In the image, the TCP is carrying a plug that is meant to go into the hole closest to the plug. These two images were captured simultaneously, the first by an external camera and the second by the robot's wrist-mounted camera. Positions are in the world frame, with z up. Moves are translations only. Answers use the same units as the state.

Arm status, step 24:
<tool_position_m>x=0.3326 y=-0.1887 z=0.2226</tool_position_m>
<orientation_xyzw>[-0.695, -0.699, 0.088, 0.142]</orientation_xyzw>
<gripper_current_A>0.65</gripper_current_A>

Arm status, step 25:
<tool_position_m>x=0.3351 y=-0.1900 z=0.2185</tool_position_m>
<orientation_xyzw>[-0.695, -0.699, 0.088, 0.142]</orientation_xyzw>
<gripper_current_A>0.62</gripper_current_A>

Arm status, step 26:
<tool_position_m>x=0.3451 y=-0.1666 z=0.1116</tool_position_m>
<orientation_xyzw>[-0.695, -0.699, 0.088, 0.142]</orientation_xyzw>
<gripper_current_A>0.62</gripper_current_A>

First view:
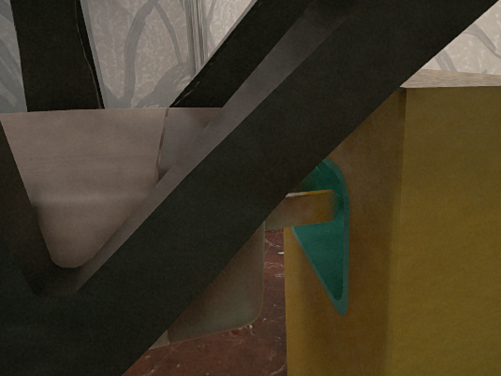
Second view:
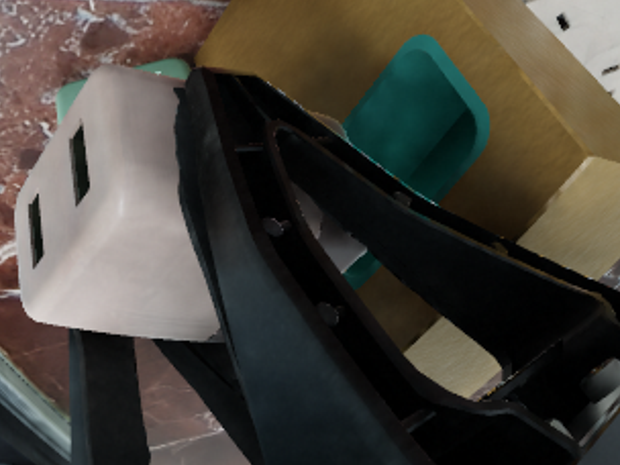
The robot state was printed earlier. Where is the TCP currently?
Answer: x=0.3451 y=-0.1666 z=0.1116
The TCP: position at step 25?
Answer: x=0.3351 y=-0.1900 z=0.2185
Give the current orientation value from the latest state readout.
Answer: [-0.695, -0.699, 0.088, 0.142]
